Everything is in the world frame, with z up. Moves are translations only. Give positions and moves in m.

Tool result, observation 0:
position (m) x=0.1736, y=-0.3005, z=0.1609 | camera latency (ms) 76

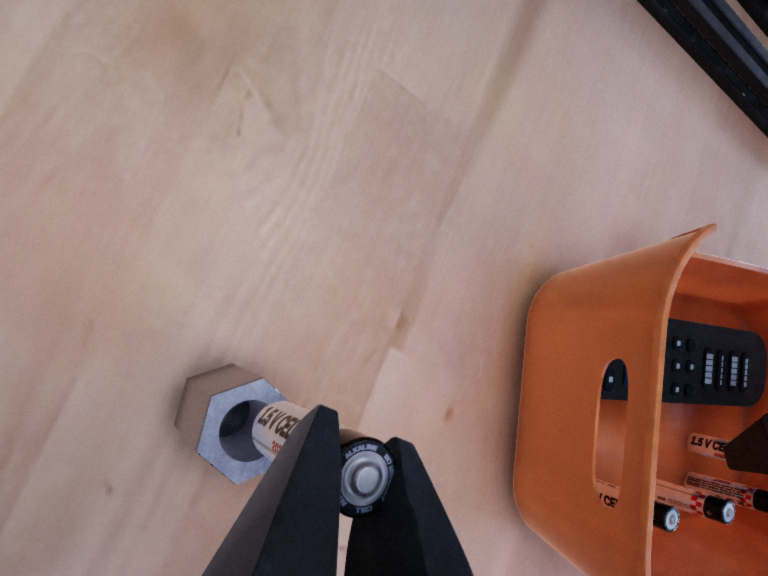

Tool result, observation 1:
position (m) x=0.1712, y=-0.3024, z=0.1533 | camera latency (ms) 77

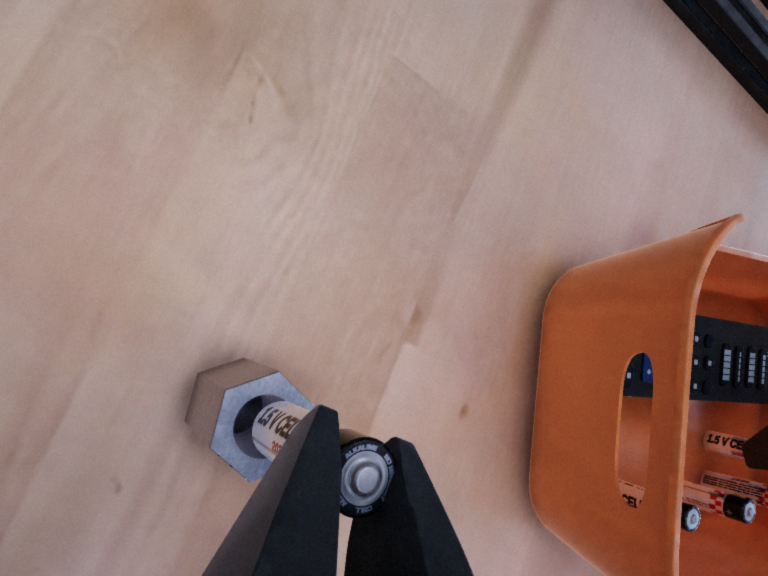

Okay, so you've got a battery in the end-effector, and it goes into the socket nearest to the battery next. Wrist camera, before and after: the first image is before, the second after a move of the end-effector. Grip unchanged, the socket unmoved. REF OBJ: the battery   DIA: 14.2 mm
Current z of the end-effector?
0.1533 m
